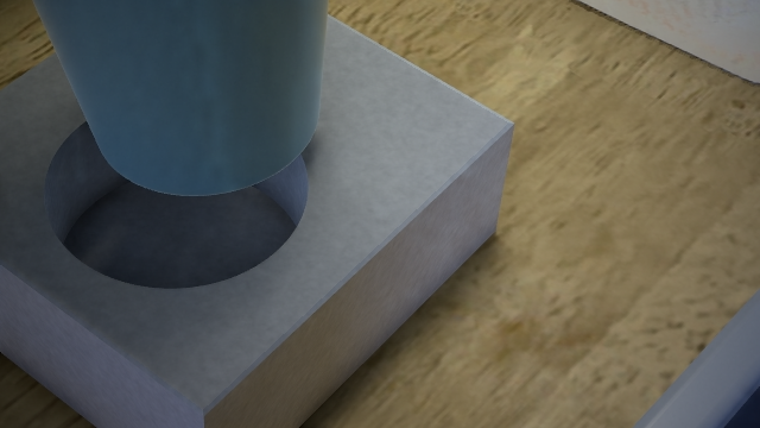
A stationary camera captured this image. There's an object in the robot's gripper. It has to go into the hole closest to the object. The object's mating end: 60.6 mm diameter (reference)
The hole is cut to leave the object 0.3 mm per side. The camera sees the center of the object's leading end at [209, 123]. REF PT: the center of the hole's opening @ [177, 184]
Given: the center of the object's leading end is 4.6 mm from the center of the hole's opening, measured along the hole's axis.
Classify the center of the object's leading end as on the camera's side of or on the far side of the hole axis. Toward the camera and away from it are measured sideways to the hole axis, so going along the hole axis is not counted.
far side
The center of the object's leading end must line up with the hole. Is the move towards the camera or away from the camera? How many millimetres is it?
15 mm towards
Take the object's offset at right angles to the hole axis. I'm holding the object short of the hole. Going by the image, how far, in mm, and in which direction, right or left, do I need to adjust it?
8 mm, left
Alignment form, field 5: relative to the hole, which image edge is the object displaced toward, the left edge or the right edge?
Right edge
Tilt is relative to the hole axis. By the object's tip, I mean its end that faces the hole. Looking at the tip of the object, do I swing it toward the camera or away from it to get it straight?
Away
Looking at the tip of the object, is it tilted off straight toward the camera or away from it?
Toward
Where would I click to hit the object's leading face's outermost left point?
[99, 137]
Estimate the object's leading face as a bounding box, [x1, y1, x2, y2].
[100, 55, 318, 200]
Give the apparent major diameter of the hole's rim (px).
264
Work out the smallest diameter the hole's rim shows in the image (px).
195
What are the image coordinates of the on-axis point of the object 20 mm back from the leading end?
[197, 58]
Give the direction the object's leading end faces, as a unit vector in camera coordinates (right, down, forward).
[0.05, 0.71, 0.70]
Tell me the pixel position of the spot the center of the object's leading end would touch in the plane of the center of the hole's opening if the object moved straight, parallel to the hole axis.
[209, 137]
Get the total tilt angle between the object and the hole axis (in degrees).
8
